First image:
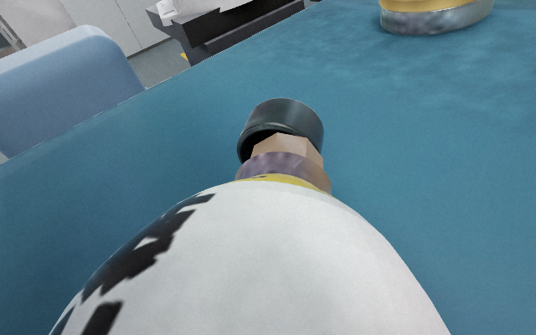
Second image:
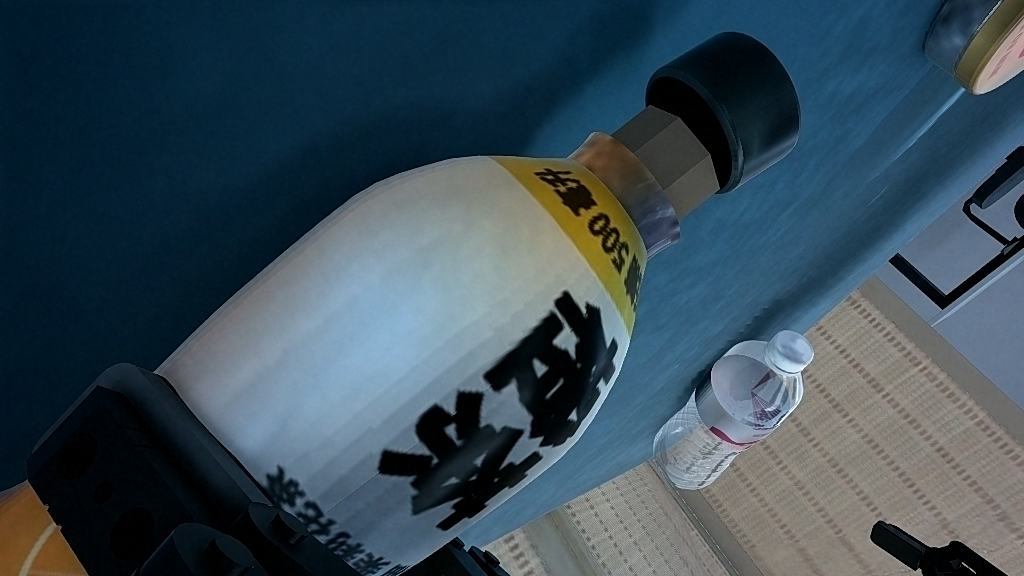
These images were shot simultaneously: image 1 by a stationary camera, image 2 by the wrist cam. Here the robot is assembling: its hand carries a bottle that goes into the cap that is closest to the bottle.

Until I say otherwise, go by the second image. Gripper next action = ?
Tilt the bottle's tail end 6° toward the top of the picture and 4° to the near side, pivoting on its leading end. Move the bottle 2 mm toward the top of the picture and 3 mm to the near side. Then push it straight in.
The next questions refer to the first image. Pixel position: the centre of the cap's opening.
(276,159)
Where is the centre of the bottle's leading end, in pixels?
(286,162)
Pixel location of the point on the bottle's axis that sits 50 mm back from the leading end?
(263,317)
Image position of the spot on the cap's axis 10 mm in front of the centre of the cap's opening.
(270,180)
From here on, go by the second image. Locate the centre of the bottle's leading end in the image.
(678,153)
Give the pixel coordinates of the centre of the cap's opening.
(686,135)
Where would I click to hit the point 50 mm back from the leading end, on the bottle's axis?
(495,297)
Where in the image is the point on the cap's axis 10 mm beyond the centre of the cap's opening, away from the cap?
(648,159)
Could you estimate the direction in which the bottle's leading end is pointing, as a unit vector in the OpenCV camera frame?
[0.78, -0.62, 0.08]
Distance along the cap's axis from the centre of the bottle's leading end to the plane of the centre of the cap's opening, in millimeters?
2 mm
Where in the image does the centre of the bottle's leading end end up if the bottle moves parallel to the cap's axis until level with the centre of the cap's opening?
(685,148)
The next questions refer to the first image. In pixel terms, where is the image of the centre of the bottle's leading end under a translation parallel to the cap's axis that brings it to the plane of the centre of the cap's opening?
(287,158)
